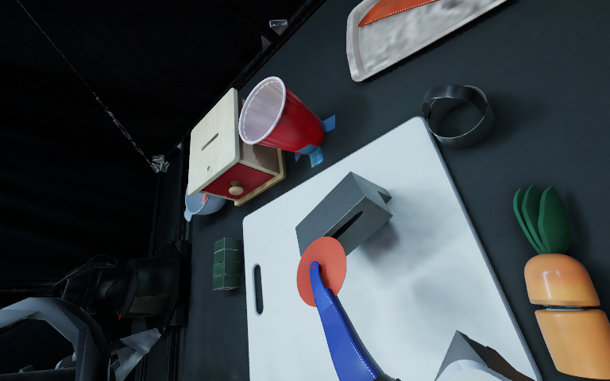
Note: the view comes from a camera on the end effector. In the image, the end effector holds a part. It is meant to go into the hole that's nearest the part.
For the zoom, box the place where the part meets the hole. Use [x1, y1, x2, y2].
[170, 101, 450, 381]
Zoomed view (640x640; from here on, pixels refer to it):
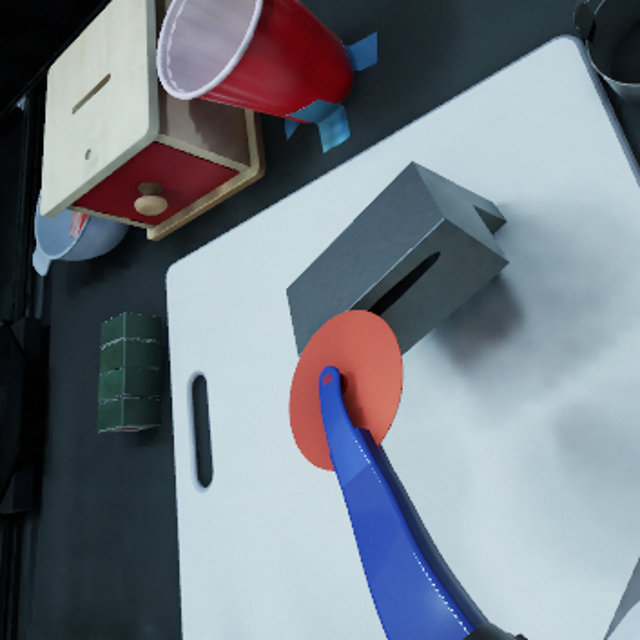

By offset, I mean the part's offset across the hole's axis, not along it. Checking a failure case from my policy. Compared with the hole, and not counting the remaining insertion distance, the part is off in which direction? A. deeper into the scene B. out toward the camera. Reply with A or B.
A

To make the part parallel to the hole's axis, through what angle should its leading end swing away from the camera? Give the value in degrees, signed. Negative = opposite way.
-1

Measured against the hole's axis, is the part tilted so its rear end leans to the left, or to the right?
Right

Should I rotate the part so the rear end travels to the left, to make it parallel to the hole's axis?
Yes
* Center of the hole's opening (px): (387, 300)
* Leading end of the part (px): (314, 334)
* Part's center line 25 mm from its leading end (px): (336, 376)
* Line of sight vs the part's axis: 47°
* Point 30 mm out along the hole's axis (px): (407, 354)
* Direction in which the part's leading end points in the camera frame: [-0.34, -0.49, 0.80]
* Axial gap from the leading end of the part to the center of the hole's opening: 3.5 mm
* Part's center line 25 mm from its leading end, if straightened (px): (325, 381)
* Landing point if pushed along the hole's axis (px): (313, 328)
